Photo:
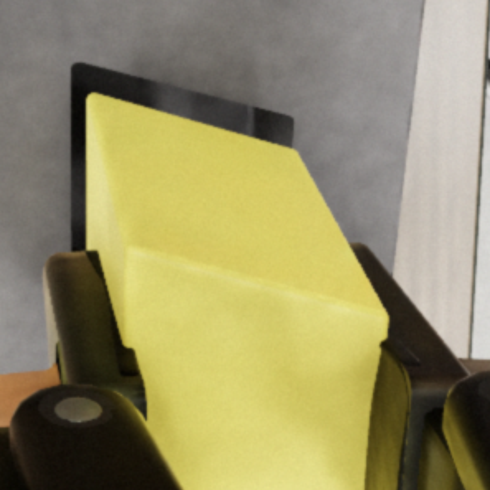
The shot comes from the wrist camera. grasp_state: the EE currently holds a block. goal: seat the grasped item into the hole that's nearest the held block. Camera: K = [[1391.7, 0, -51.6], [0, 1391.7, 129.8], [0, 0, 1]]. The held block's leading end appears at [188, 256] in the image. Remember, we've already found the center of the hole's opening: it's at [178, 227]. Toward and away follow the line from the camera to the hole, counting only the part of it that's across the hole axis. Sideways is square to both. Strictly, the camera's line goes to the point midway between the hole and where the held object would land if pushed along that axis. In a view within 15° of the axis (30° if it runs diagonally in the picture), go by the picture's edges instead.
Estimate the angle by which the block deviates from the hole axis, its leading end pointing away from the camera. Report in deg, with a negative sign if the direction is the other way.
+3

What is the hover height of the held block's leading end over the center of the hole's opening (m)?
0.008

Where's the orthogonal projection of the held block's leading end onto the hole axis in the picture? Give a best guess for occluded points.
[190, 258]

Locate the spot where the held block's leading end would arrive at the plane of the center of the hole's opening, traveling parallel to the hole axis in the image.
[176, 225]

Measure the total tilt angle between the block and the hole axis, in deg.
3
